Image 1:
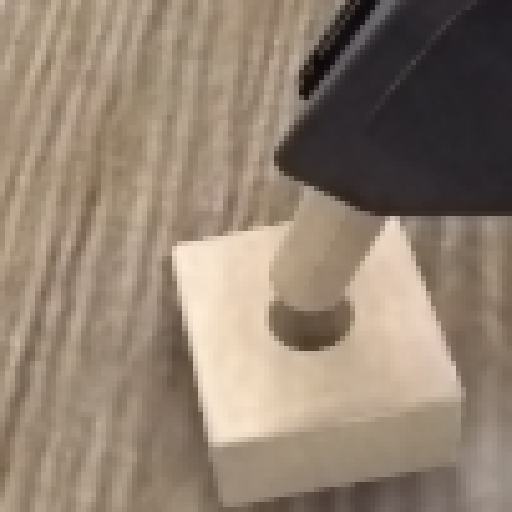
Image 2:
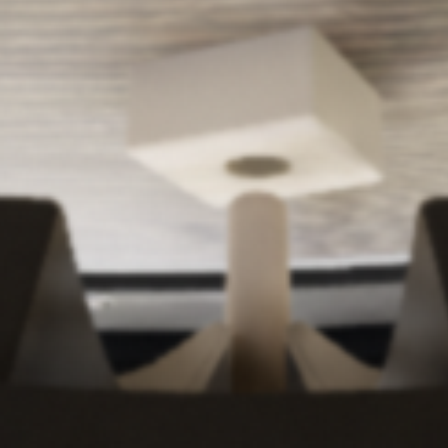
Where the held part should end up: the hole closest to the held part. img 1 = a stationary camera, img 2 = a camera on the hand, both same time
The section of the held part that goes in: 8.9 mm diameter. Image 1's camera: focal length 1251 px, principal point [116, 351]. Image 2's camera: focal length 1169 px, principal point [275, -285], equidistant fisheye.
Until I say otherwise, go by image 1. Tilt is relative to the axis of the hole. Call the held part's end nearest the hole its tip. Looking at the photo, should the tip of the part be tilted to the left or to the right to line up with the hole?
To the right.
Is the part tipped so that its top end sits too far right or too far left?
right
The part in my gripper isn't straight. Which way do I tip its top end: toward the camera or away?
Away from the camera.
